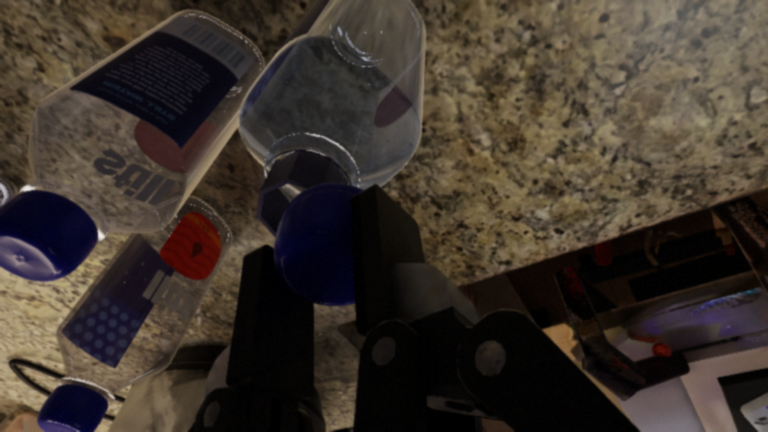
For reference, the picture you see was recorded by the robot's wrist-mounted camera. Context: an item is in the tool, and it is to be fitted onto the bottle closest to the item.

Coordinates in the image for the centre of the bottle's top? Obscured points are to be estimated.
(297, 215)

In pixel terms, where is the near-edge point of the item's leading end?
(353, 183)

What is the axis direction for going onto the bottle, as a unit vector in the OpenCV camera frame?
[0.09, -0.64, 0.77]

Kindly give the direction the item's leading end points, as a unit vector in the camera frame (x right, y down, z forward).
[0.04, -0.60, 0.80]

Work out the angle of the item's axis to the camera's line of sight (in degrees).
39

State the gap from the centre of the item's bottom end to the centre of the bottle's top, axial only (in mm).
4.6

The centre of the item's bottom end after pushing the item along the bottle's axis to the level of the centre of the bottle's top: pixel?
(341, 214)

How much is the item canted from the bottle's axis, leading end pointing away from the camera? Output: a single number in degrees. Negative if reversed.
3

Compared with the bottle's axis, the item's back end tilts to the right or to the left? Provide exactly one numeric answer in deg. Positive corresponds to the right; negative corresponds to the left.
2

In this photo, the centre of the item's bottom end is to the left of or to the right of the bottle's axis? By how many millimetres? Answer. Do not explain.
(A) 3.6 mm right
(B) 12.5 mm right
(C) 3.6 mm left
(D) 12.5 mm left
B

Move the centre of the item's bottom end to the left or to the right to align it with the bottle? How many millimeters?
12.5 mm left

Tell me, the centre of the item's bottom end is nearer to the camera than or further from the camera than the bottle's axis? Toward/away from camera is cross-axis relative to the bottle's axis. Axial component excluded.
Nearer

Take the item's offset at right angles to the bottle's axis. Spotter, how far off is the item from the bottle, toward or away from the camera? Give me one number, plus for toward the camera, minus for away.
+5.3 mm
